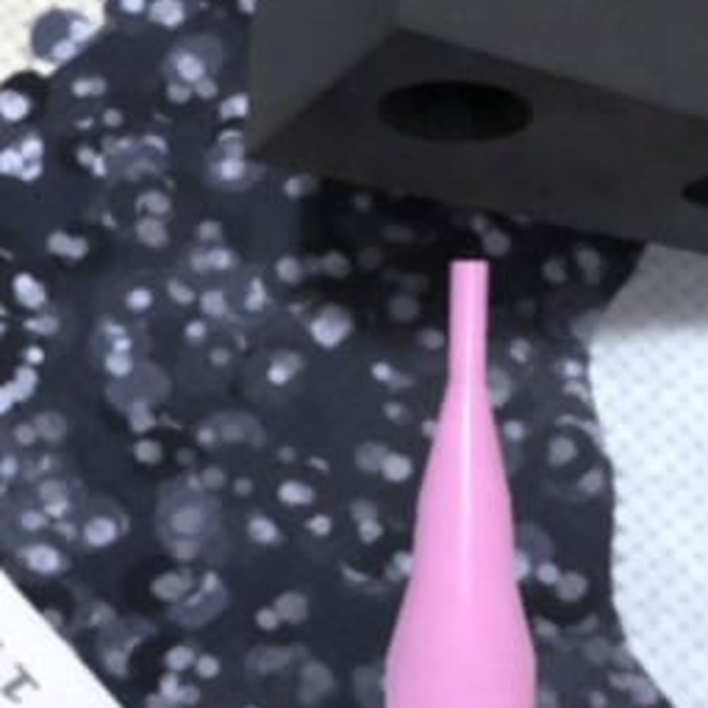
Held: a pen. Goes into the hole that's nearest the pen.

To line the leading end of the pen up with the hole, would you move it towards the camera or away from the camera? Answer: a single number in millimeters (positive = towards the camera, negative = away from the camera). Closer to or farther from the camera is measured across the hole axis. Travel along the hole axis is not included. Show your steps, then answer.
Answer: Leading end at (469, 263), hole at (453, 114)
Gap along the axis ≈ 13.3 mm
Pushed straight in, it lands at (474, 99)
Its miss has a component of 15.2 px towards the camera
Scale that way ≈ 4.89 px/mm
Offset = 15.2 / 4.89 = 3.1 mm
So: -3.1
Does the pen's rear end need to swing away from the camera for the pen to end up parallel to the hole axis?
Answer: No
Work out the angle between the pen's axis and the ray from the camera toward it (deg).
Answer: 83°
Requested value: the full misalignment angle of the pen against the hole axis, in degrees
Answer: 6°
